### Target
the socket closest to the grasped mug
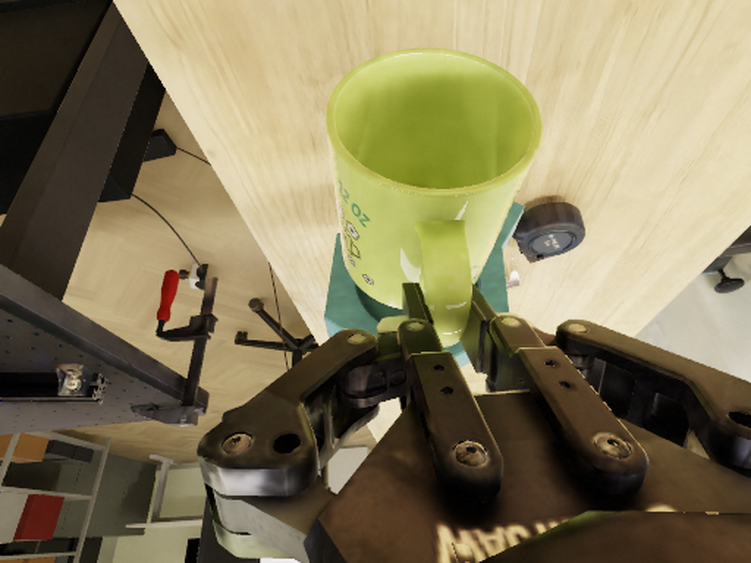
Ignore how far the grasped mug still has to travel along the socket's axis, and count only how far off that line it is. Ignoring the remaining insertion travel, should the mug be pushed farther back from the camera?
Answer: Yes.
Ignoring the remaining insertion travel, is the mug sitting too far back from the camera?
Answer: No.
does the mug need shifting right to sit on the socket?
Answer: yes
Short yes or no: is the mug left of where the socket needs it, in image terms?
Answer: Yes
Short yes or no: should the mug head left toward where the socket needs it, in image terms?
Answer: No
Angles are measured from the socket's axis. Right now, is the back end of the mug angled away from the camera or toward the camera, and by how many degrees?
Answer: Toward the camera, 2 degrees
